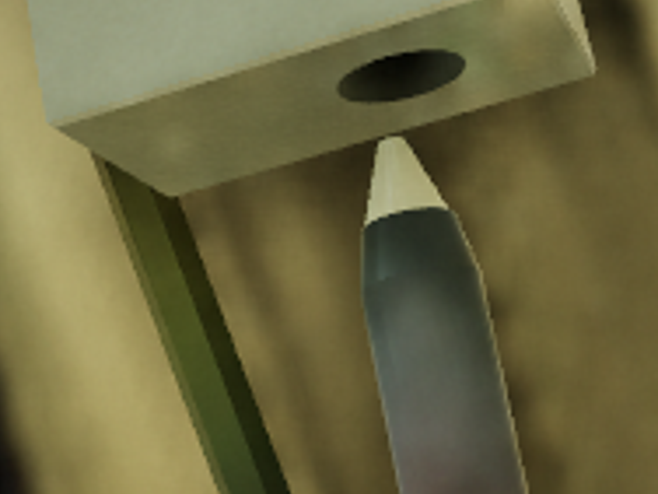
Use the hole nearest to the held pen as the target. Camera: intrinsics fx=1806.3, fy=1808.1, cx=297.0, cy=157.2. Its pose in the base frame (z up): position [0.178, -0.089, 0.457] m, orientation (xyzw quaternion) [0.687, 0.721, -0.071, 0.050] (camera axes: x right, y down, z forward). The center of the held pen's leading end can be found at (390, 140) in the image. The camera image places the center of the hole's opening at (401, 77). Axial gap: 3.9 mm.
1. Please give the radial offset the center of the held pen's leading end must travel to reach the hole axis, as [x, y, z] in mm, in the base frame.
[-2.0, 2.3, 5.0]
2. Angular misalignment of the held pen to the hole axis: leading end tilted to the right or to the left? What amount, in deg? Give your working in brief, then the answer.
Leading end at (390, 140)
20 mm back along its center line: (433, 347)
If it were straight, that would be at (435, 345)
The difference has a component of 2.1 px to the left
At about 11.08 px/mm, that's 2.1 / 11.08 = 0.2 mm
Its back end leans asin(0.2 / 20) = 1° that way, so its leading end points to the right
Answer: 1° right
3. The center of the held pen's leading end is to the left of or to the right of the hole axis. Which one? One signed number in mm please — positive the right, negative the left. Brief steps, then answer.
Leading end at (390, 140), hole at (401, 77)
Gap along the axis ≈ 3.9 mm
Pushed straight in, it lands at (382, 101)
Its miss has a component of 23.7 px to the left
Scale that way ≈ 10.77 px/mm
Offset = 23.7 / 10.77 = 2.2 mm
Answer: -2.2
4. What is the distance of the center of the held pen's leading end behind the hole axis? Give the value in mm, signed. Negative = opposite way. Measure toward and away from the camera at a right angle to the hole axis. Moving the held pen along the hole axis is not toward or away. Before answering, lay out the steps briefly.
Leading end at (390, 140), hole at (401, 77)
Gap along the axis ≈ 3.9 mm
Pushed straight in, it lands at (382, 101)
Its miss has a component of 19.9 px away from the viewer
Scale that way ≈ 3.68 px/mm
Offset = 19.9 / 3.68 = 5.4 mm
Answer: 5.4
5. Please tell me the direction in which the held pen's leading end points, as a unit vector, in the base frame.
[-0.93, -0.27, -0.23]
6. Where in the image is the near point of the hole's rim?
(396, 53)
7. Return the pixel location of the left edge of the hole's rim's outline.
(336, 91)
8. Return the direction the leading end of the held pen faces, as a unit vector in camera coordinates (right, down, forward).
[-0.18, -0.94, 0.30]
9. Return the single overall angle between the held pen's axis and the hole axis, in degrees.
1
